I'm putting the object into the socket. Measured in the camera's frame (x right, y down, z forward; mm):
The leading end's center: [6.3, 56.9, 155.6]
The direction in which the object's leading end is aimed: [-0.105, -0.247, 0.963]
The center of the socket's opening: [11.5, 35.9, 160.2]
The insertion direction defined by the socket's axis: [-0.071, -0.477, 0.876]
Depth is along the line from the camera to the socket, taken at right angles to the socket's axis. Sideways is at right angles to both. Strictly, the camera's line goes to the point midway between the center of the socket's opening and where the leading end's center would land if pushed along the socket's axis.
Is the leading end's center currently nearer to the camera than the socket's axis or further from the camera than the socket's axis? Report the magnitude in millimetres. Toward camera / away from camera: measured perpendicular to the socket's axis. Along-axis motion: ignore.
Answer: 15 mm further
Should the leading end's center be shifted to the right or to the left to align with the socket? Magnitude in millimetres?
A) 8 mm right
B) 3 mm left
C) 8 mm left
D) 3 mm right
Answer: A
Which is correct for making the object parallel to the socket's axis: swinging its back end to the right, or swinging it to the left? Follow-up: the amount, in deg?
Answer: 4 degrees left
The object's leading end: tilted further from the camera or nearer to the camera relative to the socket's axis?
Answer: further
